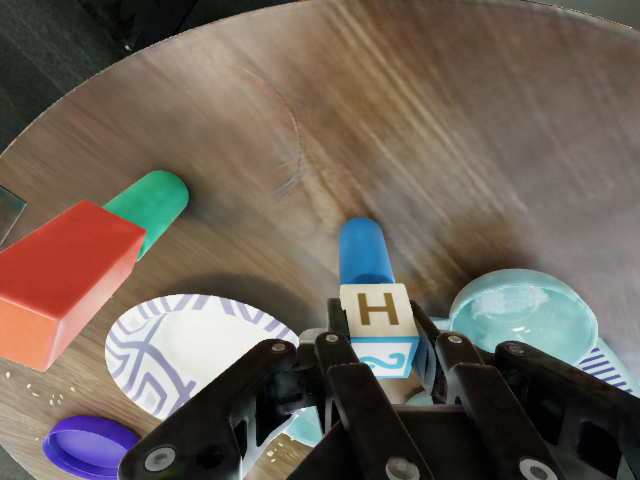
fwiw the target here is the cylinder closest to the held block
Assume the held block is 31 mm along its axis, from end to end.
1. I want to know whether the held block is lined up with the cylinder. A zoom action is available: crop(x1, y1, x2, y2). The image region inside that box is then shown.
crop(300, 240, 460, 400)
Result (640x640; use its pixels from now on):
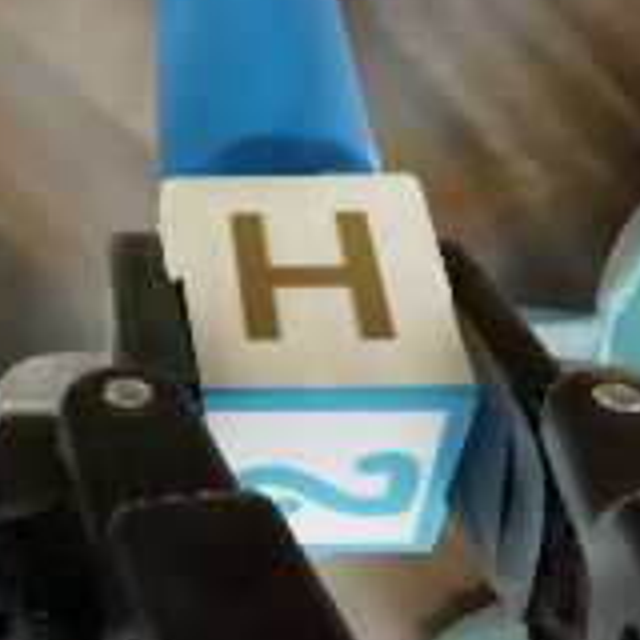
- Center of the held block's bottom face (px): (277, 256)
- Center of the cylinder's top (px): (273, 224)
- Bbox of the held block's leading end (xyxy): [150, 168, 418, 334]
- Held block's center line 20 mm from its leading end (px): (300, 393)
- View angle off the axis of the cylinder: 40 degrees
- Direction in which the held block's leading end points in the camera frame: [-0.02, -0.62, 0.79]
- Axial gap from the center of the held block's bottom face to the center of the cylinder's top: 6.2 mm
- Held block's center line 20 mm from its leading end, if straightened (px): (293, 377)
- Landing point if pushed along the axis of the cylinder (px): (272, 223)
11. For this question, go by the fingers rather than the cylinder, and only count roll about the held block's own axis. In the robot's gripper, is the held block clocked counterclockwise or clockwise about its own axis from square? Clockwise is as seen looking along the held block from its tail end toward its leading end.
Counterclockwise
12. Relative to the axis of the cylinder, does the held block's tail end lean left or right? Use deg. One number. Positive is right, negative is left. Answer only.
1
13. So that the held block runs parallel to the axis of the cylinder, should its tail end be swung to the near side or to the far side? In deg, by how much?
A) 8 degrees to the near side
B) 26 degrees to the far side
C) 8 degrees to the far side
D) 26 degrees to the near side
A
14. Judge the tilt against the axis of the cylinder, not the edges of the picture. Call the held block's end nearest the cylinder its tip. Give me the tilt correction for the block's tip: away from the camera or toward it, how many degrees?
Away from the camera, 8°
